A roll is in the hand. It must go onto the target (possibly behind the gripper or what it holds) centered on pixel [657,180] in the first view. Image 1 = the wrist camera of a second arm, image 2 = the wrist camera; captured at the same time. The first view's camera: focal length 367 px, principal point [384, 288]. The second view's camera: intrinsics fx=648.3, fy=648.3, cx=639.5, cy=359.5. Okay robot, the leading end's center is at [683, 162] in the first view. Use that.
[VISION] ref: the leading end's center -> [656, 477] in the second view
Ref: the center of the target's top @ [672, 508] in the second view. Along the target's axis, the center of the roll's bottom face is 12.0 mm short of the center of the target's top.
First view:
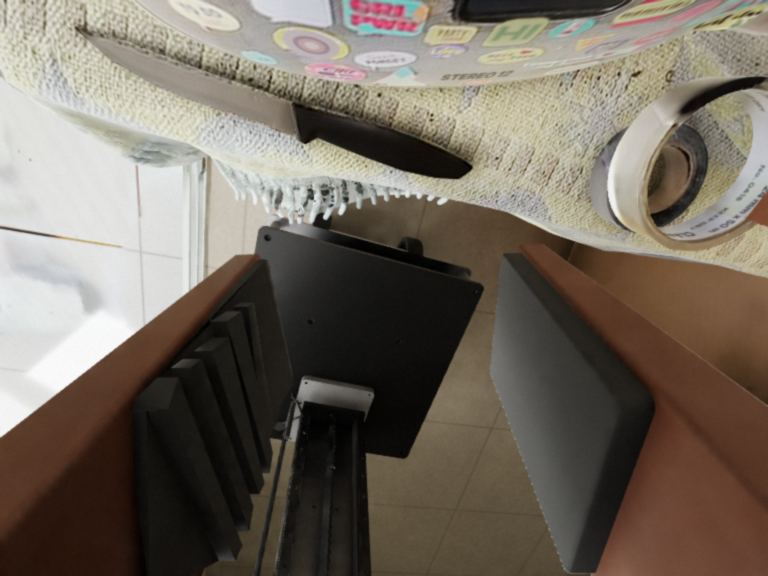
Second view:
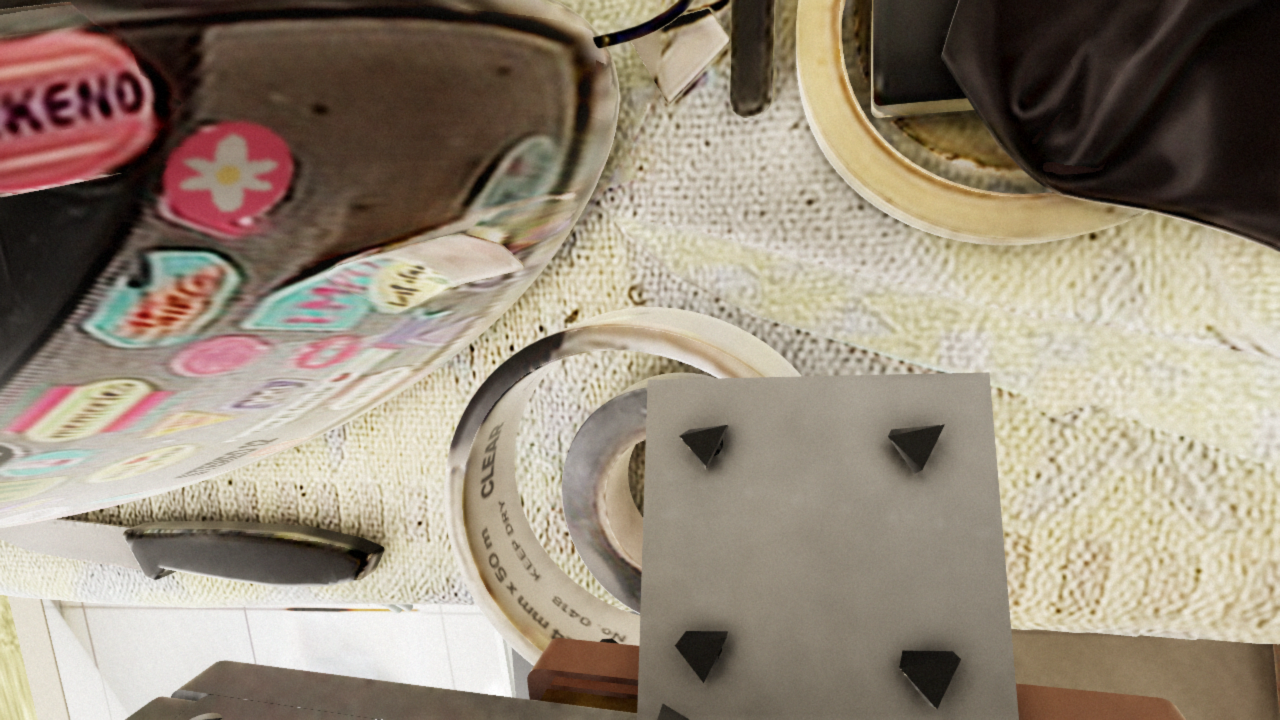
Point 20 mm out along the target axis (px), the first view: [682, 185]
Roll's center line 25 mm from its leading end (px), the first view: [719, 170]
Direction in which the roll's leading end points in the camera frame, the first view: [-0.08, -0.47, 0.88]
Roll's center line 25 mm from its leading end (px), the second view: [630, 516]
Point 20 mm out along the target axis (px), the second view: [653, 536]
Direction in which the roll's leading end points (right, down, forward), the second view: [0.27, -0.18, 0.95]
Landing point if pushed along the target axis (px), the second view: [667, 464]
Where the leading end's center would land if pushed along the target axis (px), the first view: [668, 160]
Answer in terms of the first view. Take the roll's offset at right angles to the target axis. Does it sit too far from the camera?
Yes.
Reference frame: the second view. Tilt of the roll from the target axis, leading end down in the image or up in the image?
Up
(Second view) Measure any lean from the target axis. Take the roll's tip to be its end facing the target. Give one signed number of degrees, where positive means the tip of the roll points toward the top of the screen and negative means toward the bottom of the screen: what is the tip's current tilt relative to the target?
3
